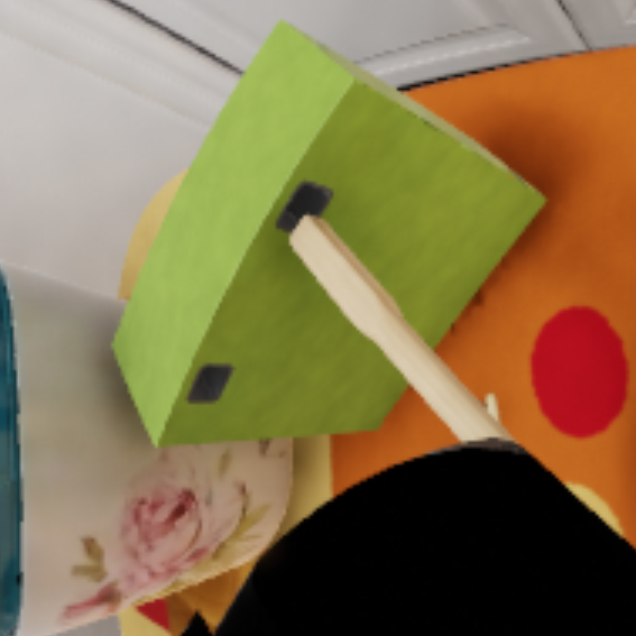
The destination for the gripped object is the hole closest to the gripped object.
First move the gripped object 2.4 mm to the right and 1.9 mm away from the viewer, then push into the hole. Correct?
Yes. It's already straight, so go ahead.
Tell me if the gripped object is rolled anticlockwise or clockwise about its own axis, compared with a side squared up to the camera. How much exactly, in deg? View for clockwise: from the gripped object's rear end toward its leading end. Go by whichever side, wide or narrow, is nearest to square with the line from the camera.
Unclear from this view: somewhere between 19° anticlockwise and 51° anticlockwise. A closer look or another angle would help.
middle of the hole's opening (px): [304, 209]
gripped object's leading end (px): [304, 228]
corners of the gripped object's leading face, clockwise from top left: [303, 210], [323, 216], [305, 246], [285, 241]
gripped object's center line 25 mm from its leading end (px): [370, 307]
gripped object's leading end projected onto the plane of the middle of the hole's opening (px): [291, 211]
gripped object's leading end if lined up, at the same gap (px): [318, 225]
